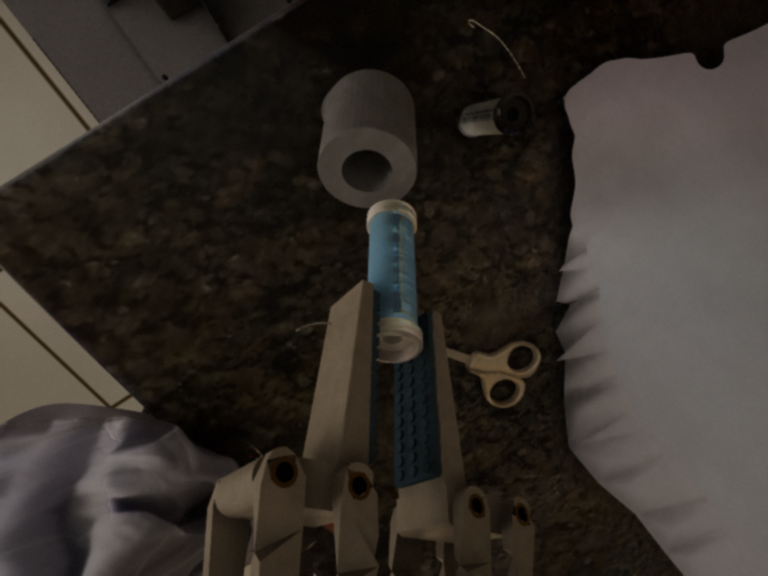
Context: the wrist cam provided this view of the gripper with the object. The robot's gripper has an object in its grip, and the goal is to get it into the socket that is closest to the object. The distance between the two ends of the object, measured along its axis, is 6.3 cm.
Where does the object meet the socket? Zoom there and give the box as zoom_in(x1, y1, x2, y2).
zoom_in(280, 90, 560, 370)
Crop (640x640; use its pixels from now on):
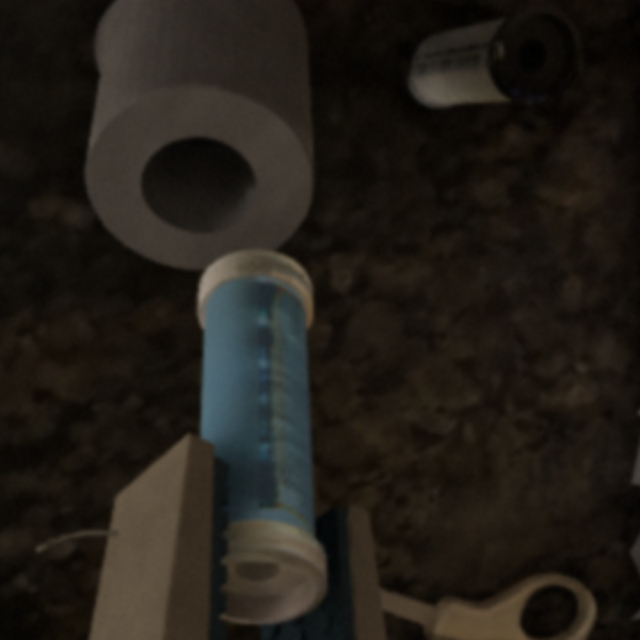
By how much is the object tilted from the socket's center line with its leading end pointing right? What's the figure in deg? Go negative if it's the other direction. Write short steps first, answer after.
Leading end at [256, 291]
50 mm back along its center line: [256, 528]
If it were straight, that would be at [255, 529]
The difference has a component of 1.4 px right
At about 6.73 px/mm, that's 1.4 / 6.73 = 0.2 mm
Its rear end leans asin(0.2 / 50) = 0° that way
So: 0
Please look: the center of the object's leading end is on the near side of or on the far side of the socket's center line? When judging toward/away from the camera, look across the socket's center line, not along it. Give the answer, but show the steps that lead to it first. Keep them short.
Leading end at [256, 291], socket at [199, 187]
Gap along the axis ≈ 30.8 mm
Pushed straight in, it lands at [256, 180]
Its miss has a component of 8.9 px to the near side
Scale that way ≈ 4.11 px/mm
Offset = 8.9 / 4.11 = 2.2 mm
So: Near side
